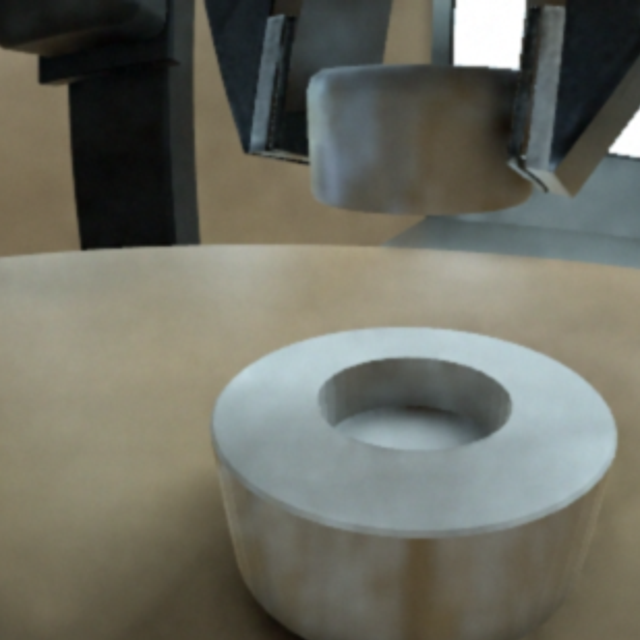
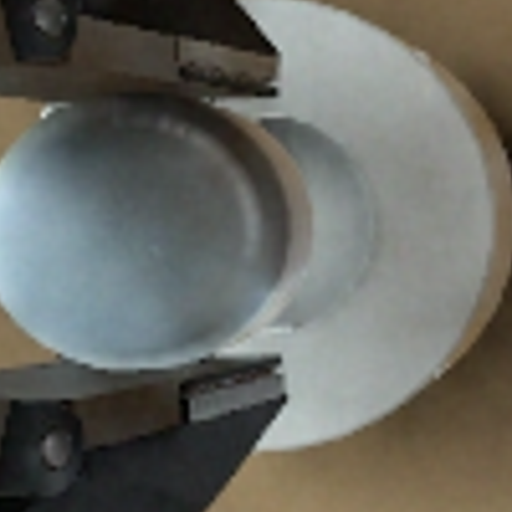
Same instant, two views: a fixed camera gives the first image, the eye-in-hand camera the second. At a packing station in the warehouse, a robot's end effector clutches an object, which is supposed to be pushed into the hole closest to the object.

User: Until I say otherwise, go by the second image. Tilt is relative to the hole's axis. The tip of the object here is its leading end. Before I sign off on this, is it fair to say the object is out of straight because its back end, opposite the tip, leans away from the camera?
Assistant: No
